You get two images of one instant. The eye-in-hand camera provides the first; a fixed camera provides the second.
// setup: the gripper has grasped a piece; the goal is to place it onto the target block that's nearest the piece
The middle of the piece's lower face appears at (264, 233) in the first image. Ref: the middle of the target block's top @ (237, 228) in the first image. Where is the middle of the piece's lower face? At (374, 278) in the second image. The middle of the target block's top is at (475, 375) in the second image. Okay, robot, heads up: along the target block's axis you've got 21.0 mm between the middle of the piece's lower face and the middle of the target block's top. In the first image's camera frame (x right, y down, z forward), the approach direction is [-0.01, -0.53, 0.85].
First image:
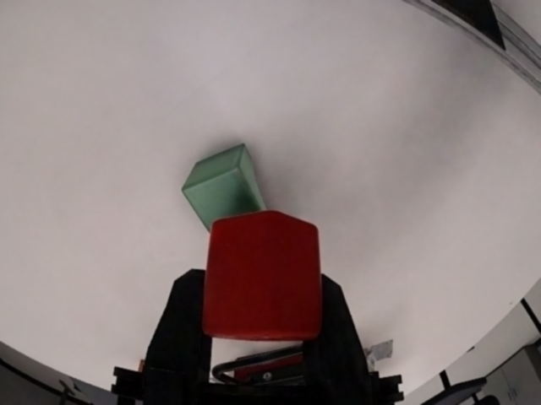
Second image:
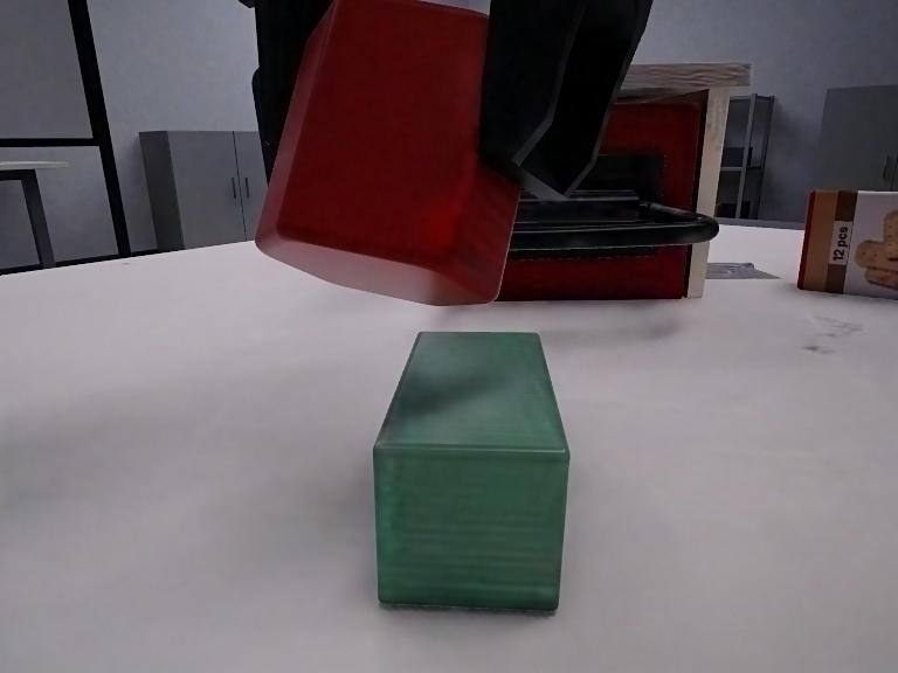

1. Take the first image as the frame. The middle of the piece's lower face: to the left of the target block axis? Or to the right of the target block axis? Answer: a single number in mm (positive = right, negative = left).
11.8
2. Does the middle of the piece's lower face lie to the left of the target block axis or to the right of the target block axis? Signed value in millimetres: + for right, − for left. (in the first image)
11.8
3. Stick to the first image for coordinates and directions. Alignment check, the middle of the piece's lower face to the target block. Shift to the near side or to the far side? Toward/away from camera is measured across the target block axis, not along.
far side
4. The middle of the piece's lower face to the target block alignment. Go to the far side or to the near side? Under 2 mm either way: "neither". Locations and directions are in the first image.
far side
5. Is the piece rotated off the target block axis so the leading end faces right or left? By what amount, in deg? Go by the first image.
left, 1°
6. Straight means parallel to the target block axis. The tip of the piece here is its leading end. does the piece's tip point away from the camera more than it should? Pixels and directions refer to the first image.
no
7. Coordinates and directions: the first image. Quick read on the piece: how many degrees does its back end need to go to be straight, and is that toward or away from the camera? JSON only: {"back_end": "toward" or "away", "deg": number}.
{"back_end": "toward", "deg": 27}
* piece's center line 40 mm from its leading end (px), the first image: (261, 336)
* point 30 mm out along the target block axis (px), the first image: (231, 273)
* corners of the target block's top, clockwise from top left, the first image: (179, 190), (237, 165), (287, 260), (237, 275)
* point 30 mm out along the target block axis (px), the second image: (475, 221)
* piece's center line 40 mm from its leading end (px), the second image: (424, 69)
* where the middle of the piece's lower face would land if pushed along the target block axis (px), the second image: (380, 388)
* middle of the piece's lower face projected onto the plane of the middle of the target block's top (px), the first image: (264, 205)
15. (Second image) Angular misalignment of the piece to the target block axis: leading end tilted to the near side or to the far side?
near side
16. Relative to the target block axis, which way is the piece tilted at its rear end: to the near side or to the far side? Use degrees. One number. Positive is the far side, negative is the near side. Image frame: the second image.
24
